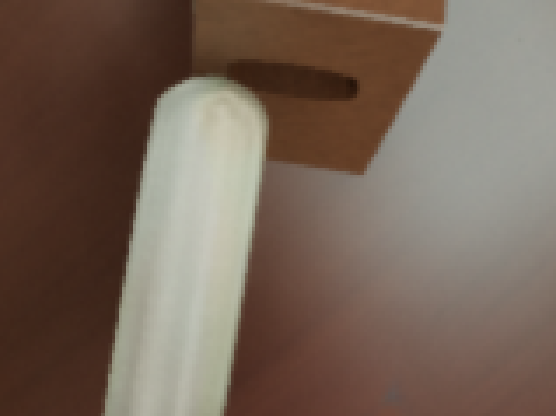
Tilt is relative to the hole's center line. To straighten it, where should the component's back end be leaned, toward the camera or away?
It should be leaned away from the camera.
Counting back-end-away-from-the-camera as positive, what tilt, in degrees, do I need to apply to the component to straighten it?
11.1 degrees
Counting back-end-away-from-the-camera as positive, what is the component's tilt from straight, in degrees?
-11.1 degrees
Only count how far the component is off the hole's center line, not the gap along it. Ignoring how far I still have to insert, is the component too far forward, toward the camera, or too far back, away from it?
It's too far back.
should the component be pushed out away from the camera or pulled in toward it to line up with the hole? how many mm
pulled in toward the camera, 2 mm
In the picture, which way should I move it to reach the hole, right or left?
right
